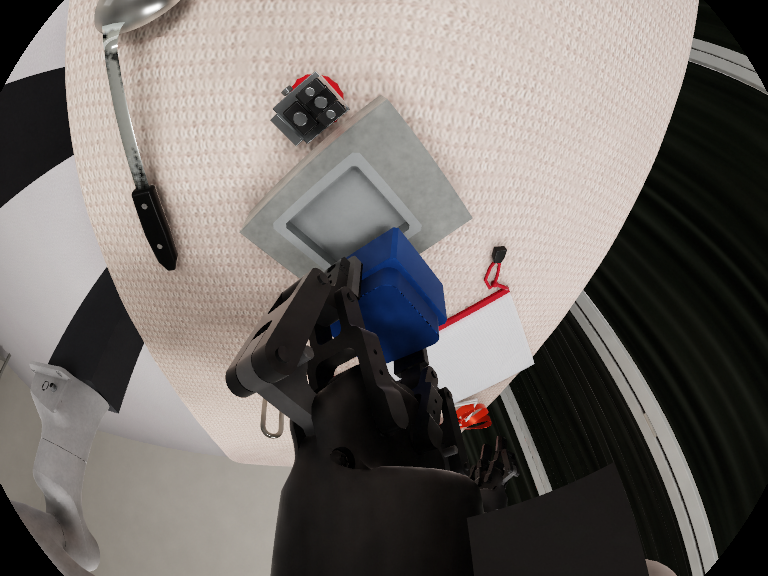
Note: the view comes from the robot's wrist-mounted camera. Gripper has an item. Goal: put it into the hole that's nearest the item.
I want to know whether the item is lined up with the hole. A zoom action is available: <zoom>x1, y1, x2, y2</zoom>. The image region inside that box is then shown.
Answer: <zoom>190, 20, 490, 320</zoom>
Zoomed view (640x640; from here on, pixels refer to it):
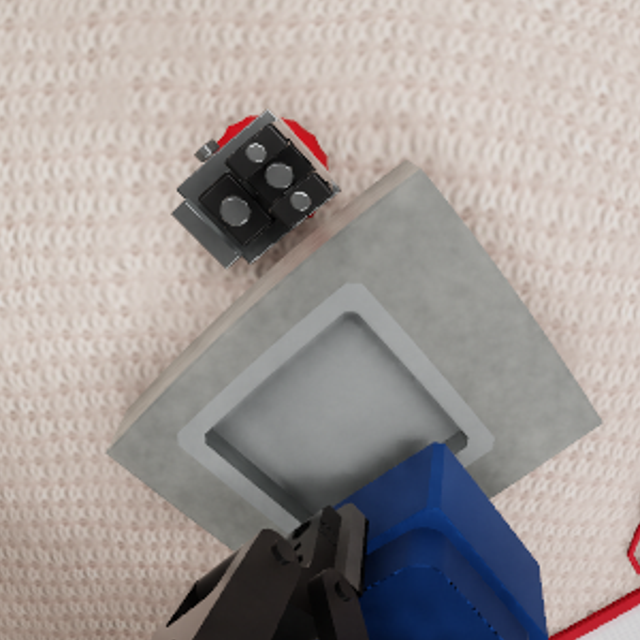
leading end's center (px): (418,549)
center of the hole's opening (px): (337,438)
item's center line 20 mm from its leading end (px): (413,588)
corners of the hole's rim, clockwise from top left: (199,438), (351,306), (472,442), (328,546)
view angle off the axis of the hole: 29.8°
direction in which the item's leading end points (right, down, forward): [0.08, -0.62, 0.78]
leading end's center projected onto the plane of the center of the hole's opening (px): (411,519)
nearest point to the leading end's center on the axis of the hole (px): (340,466)
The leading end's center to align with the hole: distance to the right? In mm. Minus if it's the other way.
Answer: -19.8
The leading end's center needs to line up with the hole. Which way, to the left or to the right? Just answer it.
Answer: left
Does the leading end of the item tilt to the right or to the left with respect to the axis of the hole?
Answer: right
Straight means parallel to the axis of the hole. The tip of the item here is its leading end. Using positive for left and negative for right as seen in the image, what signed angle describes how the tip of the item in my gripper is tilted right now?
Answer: -11.8°
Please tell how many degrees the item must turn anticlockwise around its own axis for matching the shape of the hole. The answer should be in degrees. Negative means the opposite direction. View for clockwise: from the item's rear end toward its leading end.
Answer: 0.4
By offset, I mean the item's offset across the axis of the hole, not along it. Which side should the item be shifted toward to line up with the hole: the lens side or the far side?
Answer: the lens side
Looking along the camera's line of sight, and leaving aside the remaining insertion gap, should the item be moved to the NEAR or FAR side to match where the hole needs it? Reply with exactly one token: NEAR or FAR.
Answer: NEAR
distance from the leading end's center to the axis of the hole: 42.0 mm
